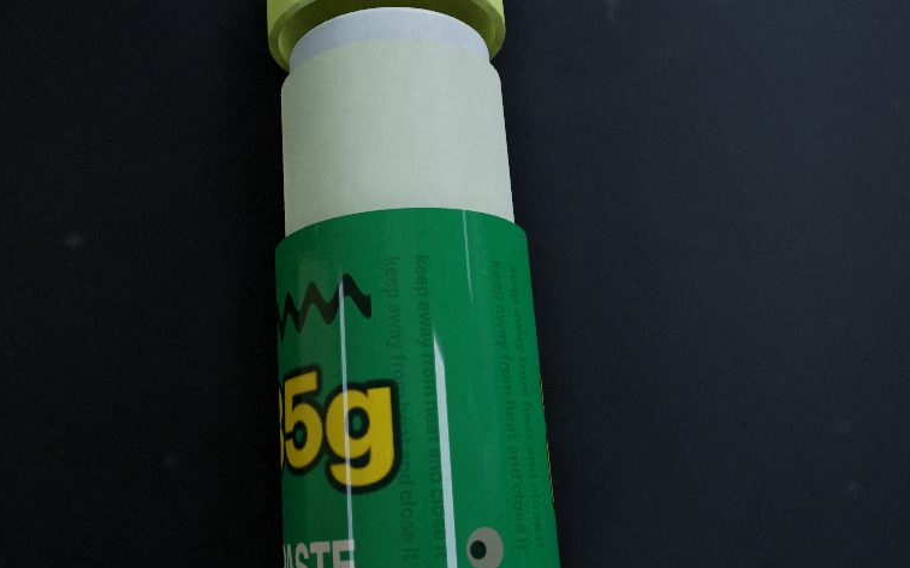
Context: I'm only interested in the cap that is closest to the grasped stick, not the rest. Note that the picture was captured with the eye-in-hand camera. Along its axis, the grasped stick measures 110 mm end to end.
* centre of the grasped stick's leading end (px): [389, 59]
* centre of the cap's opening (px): [388, 44]
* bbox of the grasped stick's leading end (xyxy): [289, 4, 488, 103]
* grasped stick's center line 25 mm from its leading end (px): [401, 249]
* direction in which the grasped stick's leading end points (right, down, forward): [-0.07, -0.96, 0.25]
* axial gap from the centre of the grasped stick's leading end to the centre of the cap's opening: 3.1 mm
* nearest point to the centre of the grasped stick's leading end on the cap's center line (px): [389, 66]
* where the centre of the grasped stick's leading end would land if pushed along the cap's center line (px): [387, 36]
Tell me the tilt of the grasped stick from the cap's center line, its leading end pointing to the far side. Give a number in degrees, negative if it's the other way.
1
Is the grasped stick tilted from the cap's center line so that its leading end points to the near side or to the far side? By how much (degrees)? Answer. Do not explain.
1° to the far side
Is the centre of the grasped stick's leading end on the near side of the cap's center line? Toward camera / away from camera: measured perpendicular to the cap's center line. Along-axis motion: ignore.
yes
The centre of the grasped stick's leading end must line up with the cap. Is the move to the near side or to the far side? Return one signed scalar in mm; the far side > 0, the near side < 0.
2.0
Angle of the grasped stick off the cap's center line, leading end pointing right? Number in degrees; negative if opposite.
0
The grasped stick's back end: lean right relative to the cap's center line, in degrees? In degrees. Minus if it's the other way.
0
